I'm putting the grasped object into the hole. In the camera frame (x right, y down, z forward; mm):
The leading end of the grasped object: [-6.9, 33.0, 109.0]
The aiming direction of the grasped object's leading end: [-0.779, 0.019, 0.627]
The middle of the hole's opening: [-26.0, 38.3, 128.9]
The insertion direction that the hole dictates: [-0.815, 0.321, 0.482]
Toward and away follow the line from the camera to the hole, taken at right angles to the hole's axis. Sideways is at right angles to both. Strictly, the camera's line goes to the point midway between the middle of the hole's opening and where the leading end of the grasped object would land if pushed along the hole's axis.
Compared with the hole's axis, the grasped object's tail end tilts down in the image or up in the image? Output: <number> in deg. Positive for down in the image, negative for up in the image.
18.3

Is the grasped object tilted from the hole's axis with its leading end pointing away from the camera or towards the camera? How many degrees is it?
away, 6.7 degrees

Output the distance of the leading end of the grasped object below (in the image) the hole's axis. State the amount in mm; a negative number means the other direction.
4.3

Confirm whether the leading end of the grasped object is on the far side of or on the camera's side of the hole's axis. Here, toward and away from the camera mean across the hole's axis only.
camera's side
